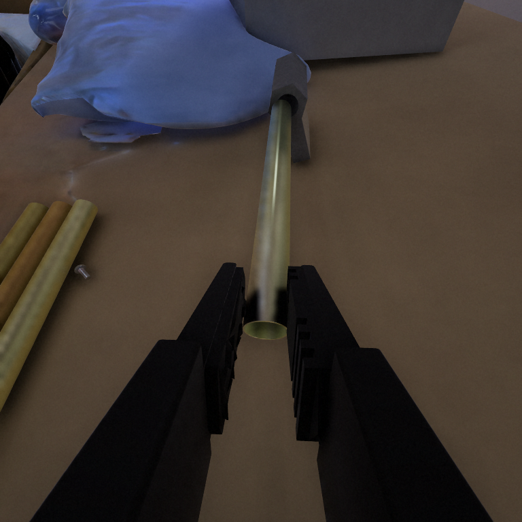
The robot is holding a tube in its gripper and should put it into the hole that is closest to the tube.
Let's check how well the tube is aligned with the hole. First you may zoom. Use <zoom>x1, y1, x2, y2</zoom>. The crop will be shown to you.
<zoom>240, 60, 340, 160</zoom>
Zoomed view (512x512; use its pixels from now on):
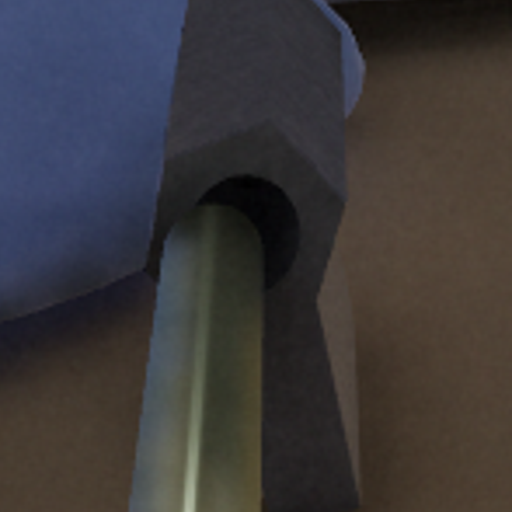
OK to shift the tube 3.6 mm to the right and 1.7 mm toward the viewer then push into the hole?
Not yet. Tilt the tube's rear end 4° away from the viewer, pivoting on its leading end. Then make that move, and slide it straight in.
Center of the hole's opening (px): (242, 238)
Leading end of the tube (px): (212, 260)
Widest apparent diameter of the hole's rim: 123 px
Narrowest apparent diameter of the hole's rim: 113 px
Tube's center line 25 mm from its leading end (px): (206, 349)
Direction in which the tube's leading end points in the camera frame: [0.08, -0.78, 0.62]
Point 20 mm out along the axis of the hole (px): (237, 319)
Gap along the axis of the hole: 2.3 mm
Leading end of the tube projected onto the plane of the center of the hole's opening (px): (213, 251)
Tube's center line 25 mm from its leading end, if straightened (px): (203, 365)
